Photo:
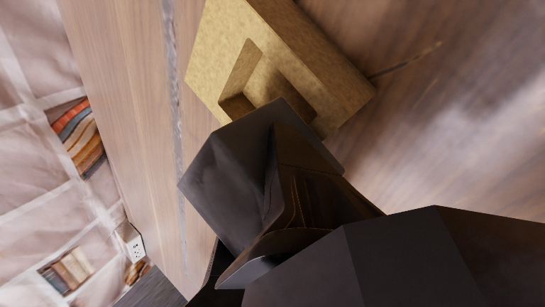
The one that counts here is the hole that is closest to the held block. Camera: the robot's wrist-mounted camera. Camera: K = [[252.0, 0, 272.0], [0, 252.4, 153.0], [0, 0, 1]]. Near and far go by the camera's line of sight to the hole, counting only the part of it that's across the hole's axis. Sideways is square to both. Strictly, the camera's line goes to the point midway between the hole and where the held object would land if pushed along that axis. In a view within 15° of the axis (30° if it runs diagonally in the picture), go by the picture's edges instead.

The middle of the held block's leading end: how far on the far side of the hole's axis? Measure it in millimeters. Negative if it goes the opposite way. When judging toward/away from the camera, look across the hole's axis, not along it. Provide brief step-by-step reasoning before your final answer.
Leading end at (286,155), hole at (260,107)
Gap along the axis ≈ 5.6 mm
Pushed straight in, it lands at (291,151)
Its miss has a component of 2.3 px closer to the camera
Scale that way ≈ 1.14 px/mm
Offset = 2.3 / 1.14 = 2.0 mm
Answer: -2.0
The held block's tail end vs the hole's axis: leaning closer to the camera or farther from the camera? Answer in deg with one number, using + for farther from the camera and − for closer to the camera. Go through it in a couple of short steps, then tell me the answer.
Leading end at (286,155)
50 mm back along its center line: (231,203)
If it were straight, that would be at (226,204)
The difference has a component of 4.0 px closer to the camera
At about 1.02 px/mm, that's 4.0 / 1.02 = 3.9 mm
Its tail end leans asin(3.9 / 50) = 4° that way, so its leading end points farther from the camera
Answer: -4
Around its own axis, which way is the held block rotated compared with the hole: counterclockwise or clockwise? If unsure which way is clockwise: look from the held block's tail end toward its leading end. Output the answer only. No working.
clockwise
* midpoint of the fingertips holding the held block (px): (256,163)
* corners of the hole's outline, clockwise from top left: (247,35), (318,114), (269,163), (216,102)
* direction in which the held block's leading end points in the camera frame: [0.55, -0.44, 0.71]
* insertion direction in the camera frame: [0.60, -0.45, 0.66]
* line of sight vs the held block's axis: 42°
